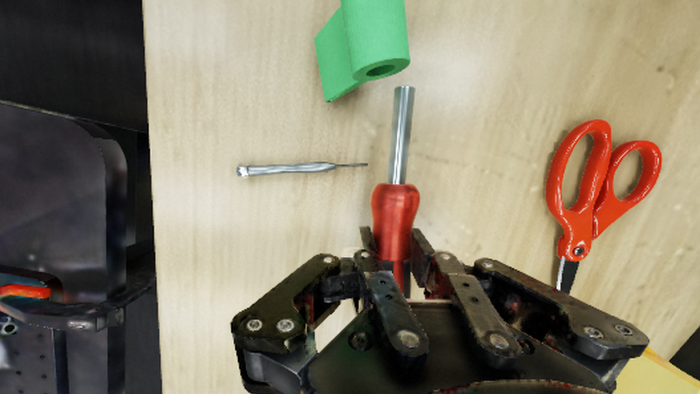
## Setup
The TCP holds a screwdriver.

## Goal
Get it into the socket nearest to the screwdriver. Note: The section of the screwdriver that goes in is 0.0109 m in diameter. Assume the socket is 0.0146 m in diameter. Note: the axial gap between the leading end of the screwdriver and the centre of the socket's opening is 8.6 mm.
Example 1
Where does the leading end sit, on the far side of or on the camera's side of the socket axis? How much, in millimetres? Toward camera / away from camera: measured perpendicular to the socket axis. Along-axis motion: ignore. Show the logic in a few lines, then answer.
Leading end at [404, 88], socket at [380, 70]
Gap along the axis ≈ 8.6 mm
Pushed straight in, it lands at [403, 69]
Its miss has a component of 4.7 px away from the camera
Scale that way ≈ 0.59 px/mm
Offset = 4.7 / 0.59 = 8.0 mm
Answer: Far side, 8.0 mm

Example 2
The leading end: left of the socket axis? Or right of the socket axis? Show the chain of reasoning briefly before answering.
Leading end at [404, 88], socket at [380, 70]
Gap along the axis ≈ 8.6 mm
Pushed straight in, it lands at [403, 69]
Its miss has a component of 22.8 px right
Scale that way ≈ 2.08 px/mm
Offset = 22.8 / 2.08 = 11.0 mm
Answer: Right

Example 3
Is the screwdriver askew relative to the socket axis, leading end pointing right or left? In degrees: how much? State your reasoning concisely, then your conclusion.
Leading end at [404, 88]
50 mm back along its center line: [396, 185]
If it were straight, that would be at [414, 184]
The difference has a component of 18.4 px left
At about 1.79 px/mm, that's 18.4 / 1.79 = 10.3 mm
Its tail end leans asin(10.3 / 50) = 12° that way, so its leading end points right
Answer: Right, 12°

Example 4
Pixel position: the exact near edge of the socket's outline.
[379, 66]

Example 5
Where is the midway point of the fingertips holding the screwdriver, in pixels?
[387, 241]

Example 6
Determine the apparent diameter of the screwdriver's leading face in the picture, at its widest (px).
21 px

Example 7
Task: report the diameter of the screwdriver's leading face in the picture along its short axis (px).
5 px

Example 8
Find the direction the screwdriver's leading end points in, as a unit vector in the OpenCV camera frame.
[0.02, -0.95, -0.32]

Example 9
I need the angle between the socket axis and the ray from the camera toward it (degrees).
75°
